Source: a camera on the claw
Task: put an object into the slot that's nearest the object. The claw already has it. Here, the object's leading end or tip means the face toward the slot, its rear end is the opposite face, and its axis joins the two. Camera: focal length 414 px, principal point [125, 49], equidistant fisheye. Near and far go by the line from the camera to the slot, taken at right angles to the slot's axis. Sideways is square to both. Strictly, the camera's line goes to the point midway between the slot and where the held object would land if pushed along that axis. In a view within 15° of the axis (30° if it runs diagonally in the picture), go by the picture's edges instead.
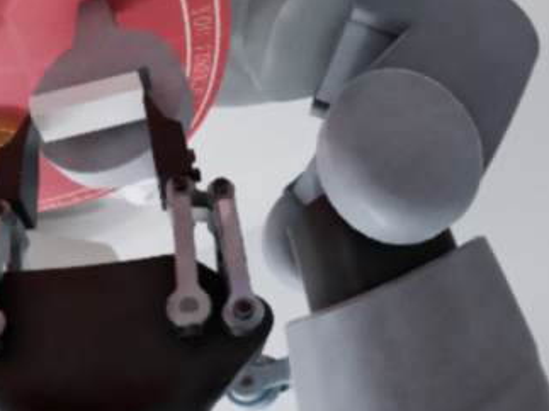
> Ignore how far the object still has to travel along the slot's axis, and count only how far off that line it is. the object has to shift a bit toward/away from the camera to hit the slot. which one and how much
away, 17 mm
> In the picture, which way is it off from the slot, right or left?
left
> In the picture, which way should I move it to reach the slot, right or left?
right
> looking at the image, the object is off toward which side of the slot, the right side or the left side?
the left side
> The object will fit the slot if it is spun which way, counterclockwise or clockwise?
clockwise
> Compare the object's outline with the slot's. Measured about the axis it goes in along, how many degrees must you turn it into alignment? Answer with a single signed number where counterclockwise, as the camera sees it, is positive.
-5 degrees
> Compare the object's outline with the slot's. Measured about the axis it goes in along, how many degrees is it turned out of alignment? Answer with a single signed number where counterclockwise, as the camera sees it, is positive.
+5 degrees
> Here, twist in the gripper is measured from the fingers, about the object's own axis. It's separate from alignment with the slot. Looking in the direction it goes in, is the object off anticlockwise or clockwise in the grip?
anticlockwise
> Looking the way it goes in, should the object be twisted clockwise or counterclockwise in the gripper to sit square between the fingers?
It should be twisted clockwise in the gripper.
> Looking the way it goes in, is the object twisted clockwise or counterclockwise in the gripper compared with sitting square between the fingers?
It's twisted counterclockwise in the gripper.
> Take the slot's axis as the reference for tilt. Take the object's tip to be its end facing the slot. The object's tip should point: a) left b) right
b
